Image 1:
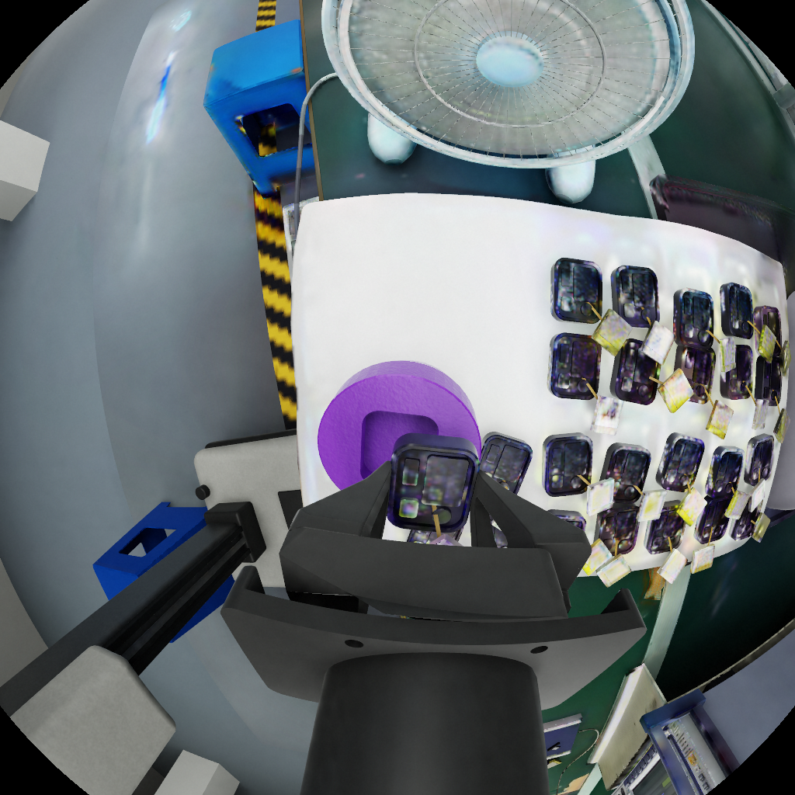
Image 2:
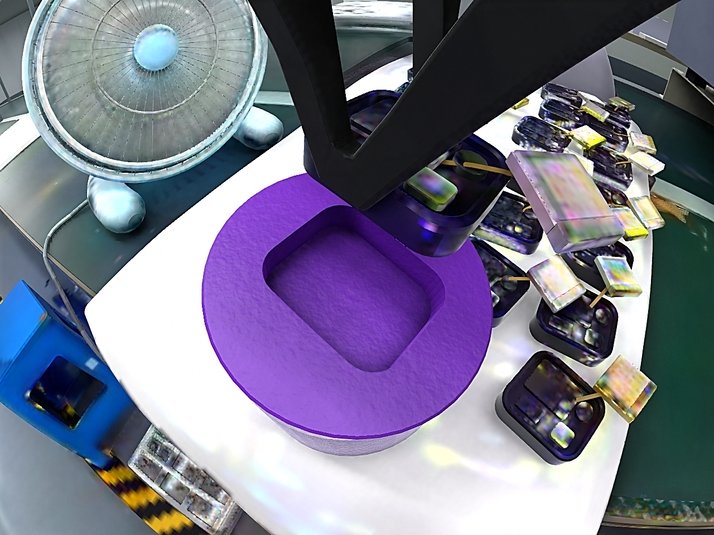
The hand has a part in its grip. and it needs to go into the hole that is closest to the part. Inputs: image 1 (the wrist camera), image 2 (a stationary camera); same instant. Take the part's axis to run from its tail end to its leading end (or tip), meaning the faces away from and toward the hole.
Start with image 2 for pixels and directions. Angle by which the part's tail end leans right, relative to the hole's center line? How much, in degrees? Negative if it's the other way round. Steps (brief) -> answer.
Leading end at (403, 177)
10 mm back along its center line: (412, 149)
If it were straight, that would be at (413, 150)
The difference has a component of 2.1 px left
At about 3.9 px/mm, that's 2.1 / 3.9 = 0.5 mm
Its tail end leans asin(0.5 / 10) = 3° that way, so its leading end points right
So: -3
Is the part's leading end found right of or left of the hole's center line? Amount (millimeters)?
1.6 mm right
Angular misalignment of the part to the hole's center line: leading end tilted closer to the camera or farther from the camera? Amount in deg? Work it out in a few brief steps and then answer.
If it were straight, the part would be seen about 48° from end-on
It's seen about 50° from end-on
Its tail end leans 50 - 48 = 2° farther from the camera, so its leading end points closer to the camera
So: 2 deg closer
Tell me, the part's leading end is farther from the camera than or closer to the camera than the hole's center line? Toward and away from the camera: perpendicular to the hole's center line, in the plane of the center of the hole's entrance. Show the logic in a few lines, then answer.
Image 2: leading end at (403, 177), hole at (356, 279)
Image 1: leading end at (431, 478), hole at (397, 453)
Let g be the gap along the axis, d the offset away from image 2's camera, and s the offset to the right in image 2
s ≈ 1.6 mm
In image 2 it looks 30.9 mm out along the axis: 0.49 g + 0.87 d - 0.01 s = 30.9
In image 1 it looks 9.3 mm out along the axis: 0.54 g - 0.36 d + 0.76 s = 9.3
Solving: g = 28.1 mm, d = 19.7 mm
So: Farther
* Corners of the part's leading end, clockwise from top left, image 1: (394, 429), (479, 438), (462, 519), (387, 512)
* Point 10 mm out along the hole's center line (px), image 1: (395, 463)
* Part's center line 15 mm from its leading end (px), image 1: (431, 496)
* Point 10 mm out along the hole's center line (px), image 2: (362, 263)
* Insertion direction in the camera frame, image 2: [-0.17, 0.48, 0.86]
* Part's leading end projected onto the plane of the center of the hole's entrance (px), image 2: (380, 234)
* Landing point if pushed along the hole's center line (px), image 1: (431, 448)
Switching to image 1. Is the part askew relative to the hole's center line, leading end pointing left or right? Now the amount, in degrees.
1 deg left
